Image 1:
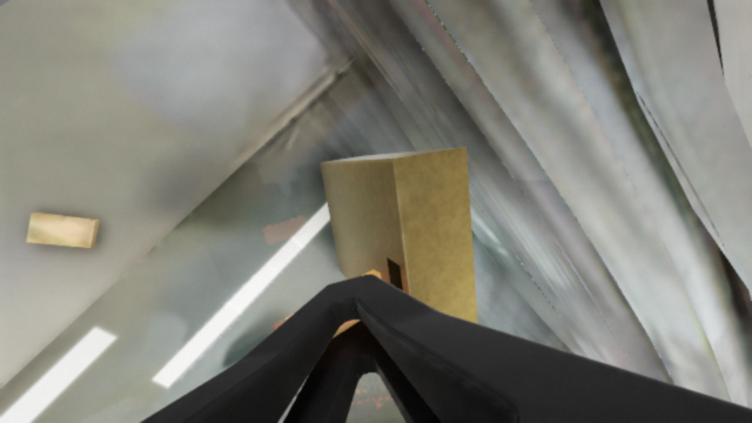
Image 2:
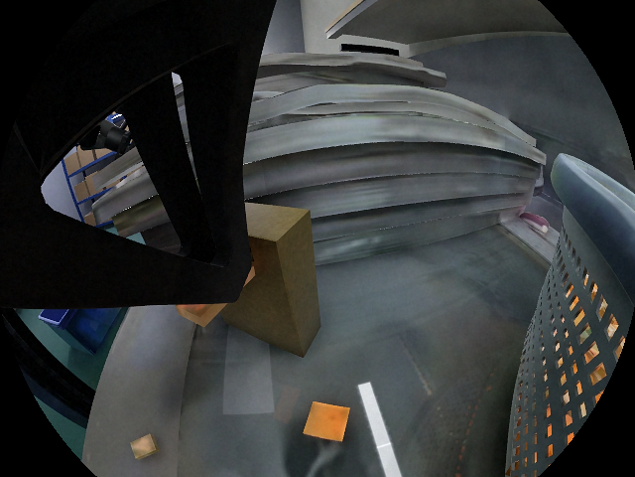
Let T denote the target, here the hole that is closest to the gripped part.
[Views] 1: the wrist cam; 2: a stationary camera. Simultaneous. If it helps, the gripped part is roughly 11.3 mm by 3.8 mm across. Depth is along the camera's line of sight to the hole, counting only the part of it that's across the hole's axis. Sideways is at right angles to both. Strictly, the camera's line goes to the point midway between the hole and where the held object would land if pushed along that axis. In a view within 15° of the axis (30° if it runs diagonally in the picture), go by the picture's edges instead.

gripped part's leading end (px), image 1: (380, 286)
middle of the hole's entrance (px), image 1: (396, 285)
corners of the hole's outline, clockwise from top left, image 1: (386, 257), (399, 265), (406, 315), (393, 303)
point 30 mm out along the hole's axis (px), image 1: (291, 324)
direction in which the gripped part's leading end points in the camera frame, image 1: [0.80, -0.35, 0.49]
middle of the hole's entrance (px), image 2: (236, 248)
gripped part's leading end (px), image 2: (241, 267)
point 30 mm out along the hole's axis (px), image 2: (175, 303)
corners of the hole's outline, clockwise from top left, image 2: (219, 236), (249, 243), (254, 262), (225, 253)
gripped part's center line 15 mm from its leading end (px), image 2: (216, 290)
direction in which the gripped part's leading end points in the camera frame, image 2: [0.31, -0.39, 0.87]
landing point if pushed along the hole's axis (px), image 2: (245, 264)
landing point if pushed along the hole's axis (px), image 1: (387, 284)
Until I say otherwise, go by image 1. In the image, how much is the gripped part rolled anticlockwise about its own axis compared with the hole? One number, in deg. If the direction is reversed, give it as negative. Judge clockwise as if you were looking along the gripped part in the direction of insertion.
0
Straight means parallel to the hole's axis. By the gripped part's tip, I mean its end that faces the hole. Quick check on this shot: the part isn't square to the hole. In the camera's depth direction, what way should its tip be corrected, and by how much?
Toward the camera, 4°
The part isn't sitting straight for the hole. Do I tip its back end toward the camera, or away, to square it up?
Away
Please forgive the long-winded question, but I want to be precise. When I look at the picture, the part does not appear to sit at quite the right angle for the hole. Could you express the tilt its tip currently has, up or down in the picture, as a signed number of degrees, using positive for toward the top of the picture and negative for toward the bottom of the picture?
+10°
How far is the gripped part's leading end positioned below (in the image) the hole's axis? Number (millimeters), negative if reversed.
-1.2
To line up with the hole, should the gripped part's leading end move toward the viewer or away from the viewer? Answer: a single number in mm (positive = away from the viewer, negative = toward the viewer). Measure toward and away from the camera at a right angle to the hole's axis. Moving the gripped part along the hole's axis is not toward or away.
-6.8
